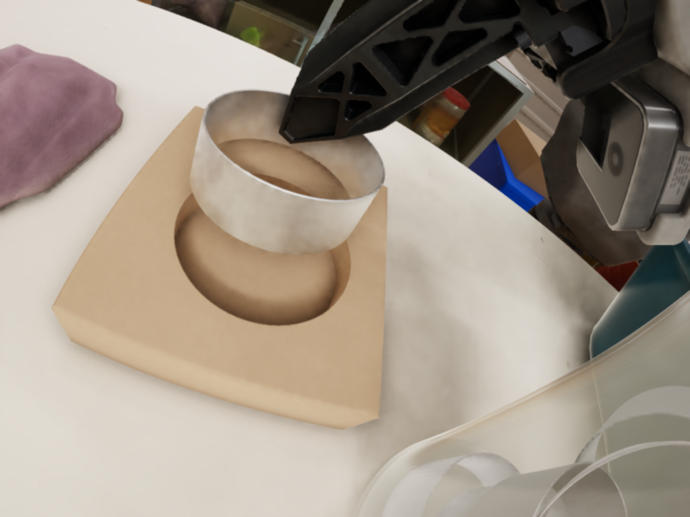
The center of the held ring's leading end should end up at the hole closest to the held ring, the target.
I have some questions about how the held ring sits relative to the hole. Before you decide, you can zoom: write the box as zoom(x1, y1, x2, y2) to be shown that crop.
zoom(40, 0, 430, 390)
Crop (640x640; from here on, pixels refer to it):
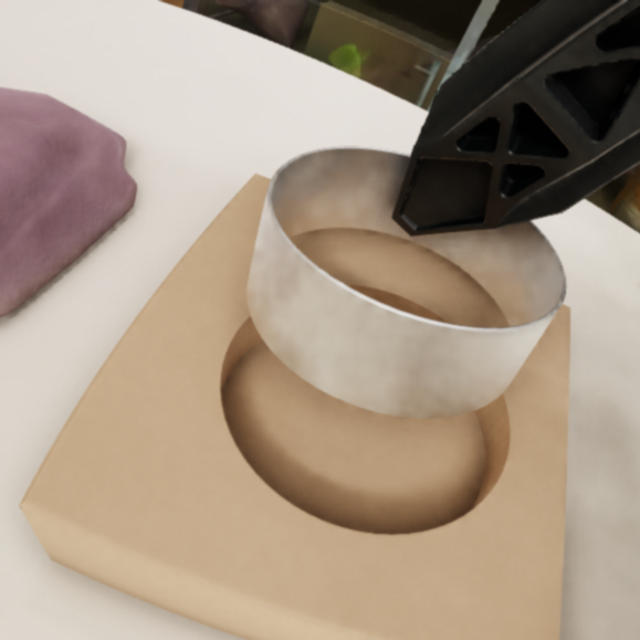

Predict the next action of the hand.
Swing the held ring's upper end 2° right and 5° toward the camera, pivoting on its lower end. Shift the held ring 4 mm right and 10 mm toward the camera. Then slide it straight in.

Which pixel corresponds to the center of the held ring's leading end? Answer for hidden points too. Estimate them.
(389, 307)

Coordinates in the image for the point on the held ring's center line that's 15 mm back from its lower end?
(419, 233)

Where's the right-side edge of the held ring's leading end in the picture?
(517, 364)

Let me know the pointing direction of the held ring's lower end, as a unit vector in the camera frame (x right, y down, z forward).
[-0.42, 0.62, 0.66]

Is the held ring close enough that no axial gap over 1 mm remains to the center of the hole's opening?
no

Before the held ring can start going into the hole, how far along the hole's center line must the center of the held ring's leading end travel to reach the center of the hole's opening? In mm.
9 mm

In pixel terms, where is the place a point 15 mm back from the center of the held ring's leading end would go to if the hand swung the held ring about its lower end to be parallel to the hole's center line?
(421, 239)

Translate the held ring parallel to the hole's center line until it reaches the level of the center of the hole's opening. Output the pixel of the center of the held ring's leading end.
(373, 342)
